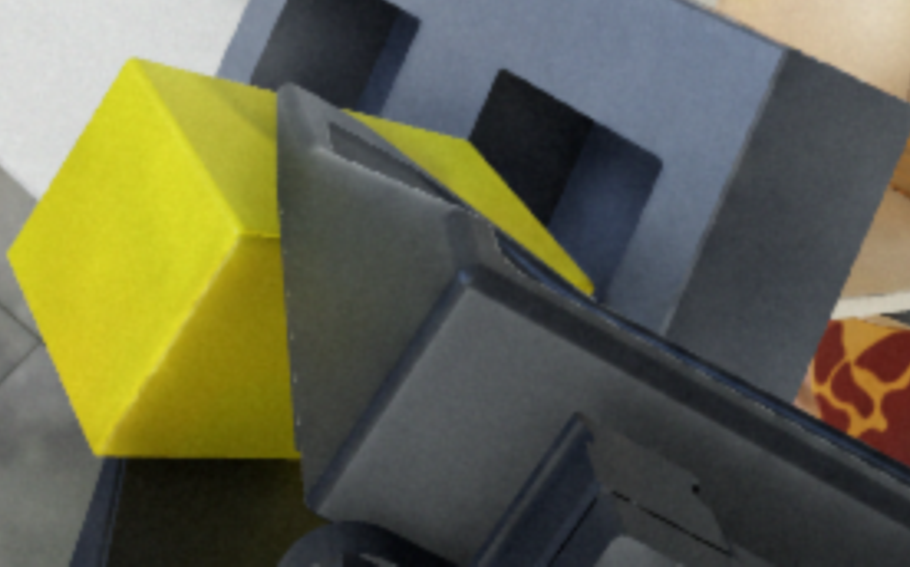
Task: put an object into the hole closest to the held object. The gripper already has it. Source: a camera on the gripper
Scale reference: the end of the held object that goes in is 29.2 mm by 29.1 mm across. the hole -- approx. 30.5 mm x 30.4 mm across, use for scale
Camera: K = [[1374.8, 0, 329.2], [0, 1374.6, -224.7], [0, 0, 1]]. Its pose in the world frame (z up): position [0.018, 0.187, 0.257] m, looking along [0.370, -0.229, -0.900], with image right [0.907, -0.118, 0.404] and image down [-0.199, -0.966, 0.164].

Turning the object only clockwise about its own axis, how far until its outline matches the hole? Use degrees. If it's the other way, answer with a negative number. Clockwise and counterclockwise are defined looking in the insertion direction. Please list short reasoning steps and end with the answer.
Across its leading end, its midline runs from (413, 377) to (530, 208)
Matched to the hole, that would run from (428, 394) to (513, 194)
So it's rolled about 13° clockwise
=> -13

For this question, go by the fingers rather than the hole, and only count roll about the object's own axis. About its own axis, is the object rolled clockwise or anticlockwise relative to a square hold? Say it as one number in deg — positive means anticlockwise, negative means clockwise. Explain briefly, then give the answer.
Across its leading end, its midline runs from (413, 377) to (530, 208)
Square in the fingers, that would run from (415, 378) to (528, 207)
So it's rolled about 1° clockwise
=> -1

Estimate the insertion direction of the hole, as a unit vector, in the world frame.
[0.79, -0.56, -0.25]

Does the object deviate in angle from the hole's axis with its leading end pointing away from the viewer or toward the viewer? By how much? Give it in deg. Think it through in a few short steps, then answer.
If it were straight, the object would be seen about 38° from end-on
It's seen about 39° from end-on
Its rear end leans 39 - 38 = 1° away from the viewer, so its leading end points toward the viewer
=> toward, 1°

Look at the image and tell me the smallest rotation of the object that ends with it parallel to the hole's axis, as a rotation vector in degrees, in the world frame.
[0, 1, -2]

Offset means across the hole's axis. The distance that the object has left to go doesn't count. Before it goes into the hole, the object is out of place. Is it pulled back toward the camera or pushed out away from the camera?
Pushed out

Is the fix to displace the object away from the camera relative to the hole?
No

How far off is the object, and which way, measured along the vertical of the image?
11.7 mm toward the bottom

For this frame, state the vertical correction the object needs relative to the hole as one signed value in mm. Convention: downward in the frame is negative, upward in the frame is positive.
+11.7 mm

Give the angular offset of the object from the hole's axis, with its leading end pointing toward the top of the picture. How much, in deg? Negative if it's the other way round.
1
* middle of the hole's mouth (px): (532, 213)
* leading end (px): (471, 293)
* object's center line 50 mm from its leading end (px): (184, 257)
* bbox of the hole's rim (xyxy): [413, 65, 665, 381]
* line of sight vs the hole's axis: 36°
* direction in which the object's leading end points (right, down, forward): [0.70, 0.32, 0.64]
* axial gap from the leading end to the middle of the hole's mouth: 4.3 mm
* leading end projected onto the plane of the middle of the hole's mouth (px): (490, 297)
